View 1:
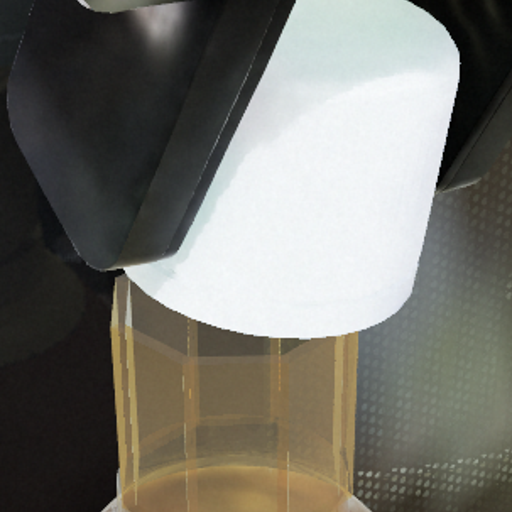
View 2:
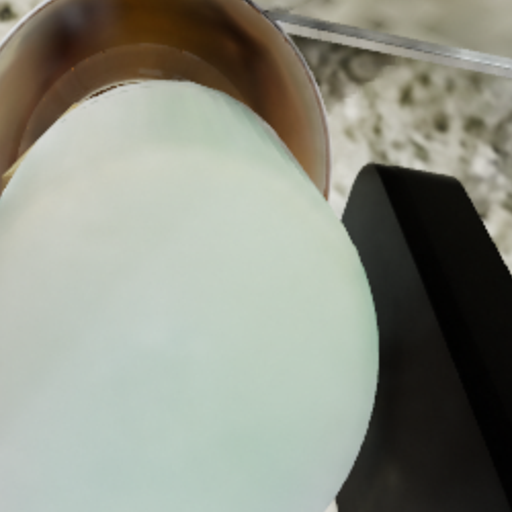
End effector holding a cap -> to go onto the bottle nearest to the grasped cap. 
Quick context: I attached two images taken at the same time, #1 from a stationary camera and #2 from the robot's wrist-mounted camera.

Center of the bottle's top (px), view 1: (233, 299)
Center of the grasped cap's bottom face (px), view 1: (264, 256)
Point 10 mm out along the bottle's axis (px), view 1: (232, 208)
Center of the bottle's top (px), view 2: (121, 224)
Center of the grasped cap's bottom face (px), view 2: (154, 242)
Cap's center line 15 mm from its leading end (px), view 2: (166, 305)
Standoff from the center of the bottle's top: 3.9 mm
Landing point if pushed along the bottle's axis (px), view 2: (155, 234)
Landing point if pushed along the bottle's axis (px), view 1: (264, 290)
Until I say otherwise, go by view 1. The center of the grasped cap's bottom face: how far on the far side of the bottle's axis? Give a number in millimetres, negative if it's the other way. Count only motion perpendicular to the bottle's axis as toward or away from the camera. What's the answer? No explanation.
1.8
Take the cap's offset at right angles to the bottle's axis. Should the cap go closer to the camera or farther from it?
Closer
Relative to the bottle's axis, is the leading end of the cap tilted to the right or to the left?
Left
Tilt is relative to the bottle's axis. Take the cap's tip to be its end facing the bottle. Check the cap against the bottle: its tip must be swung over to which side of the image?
Right
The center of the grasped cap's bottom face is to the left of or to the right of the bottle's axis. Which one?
Right
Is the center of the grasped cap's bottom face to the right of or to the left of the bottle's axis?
Right
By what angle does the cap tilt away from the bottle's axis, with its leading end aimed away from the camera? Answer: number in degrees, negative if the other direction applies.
1
